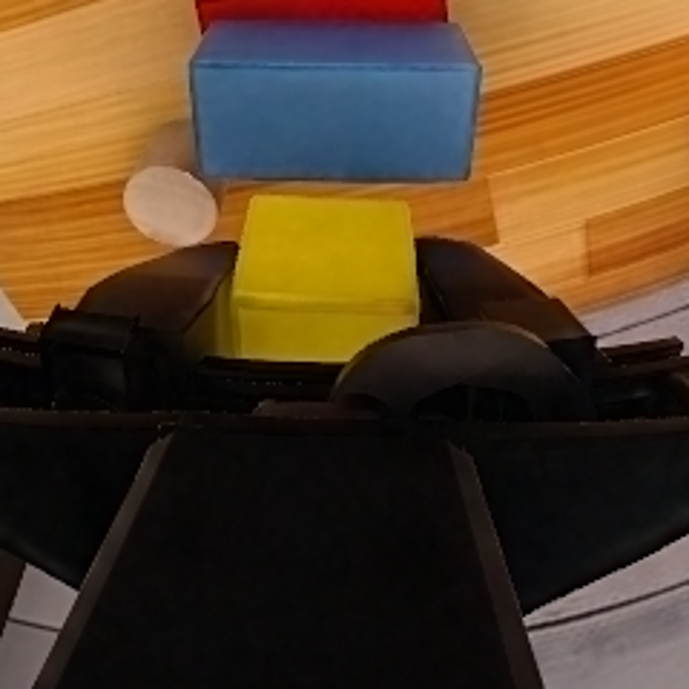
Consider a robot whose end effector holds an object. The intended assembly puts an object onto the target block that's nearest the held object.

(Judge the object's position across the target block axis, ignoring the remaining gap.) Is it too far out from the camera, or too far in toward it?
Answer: Too far out from the camera, 20.7 mm.
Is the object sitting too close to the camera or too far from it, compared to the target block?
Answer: Too far
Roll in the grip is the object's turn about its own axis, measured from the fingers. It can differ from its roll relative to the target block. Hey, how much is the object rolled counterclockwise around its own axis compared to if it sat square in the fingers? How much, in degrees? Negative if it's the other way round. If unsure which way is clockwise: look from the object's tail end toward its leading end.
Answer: -2
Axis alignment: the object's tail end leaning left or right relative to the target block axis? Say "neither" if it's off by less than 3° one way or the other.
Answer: neither
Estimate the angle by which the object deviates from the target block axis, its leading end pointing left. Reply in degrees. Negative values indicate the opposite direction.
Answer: 0
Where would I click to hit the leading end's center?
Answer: (327, 251)
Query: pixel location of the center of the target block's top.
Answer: (334, 128)
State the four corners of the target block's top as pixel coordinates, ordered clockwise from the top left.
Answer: (185, 62), (484, 65), (470, 184), (197, 180)
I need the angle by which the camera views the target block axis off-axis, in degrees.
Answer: 29°
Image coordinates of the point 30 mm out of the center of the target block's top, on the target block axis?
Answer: (330, 214)
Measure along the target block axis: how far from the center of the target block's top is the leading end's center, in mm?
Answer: 14.8 mm
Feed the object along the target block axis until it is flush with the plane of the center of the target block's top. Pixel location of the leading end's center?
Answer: (329, 209)
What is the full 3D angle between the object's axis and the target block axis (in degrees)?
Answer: 0°
